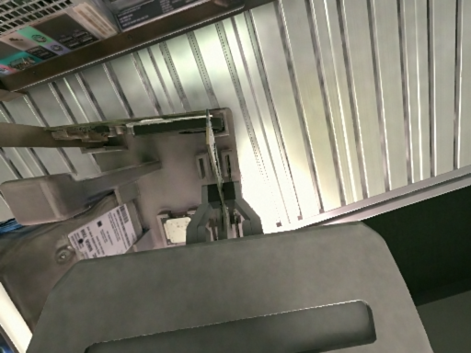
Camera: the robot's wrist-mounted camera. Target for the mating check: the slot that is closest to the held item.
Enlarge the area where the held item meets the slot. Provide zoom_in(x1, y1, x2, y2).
zoom_in(160, 120, 290, 250)
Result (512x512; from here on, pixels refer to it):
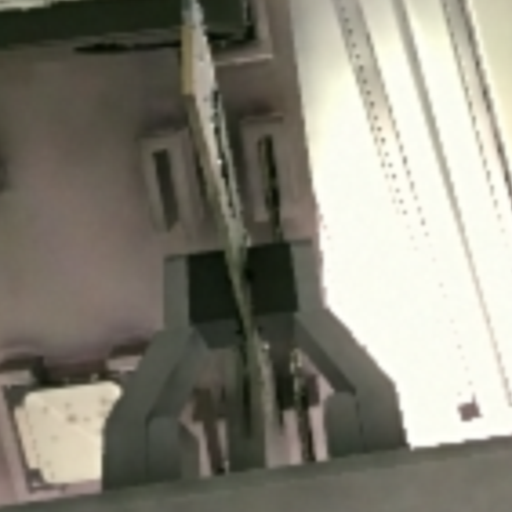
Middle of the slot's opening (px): (243, 389)
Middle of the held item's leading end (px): (267, 374)
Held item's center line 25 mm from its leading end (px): (260, 343)
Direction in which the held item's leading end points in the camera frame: [0.04, 0.57, 0.82]
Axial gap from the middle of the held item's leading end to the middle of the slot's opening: 5.2 mm
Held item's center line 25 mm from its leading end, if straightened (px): (256, 334)
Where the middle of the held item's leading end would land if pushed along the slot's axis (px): (269, 382)

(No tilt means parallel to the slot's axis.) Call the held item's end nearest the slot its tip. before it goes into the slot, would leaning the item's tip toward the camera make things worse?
no

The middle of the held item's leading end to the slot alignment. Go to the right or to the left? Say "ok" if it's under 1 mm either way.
Left

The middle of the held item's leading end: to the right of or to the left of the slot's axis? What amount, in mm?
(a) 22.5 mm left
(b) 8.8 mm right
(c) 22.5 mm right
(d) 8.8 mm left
b
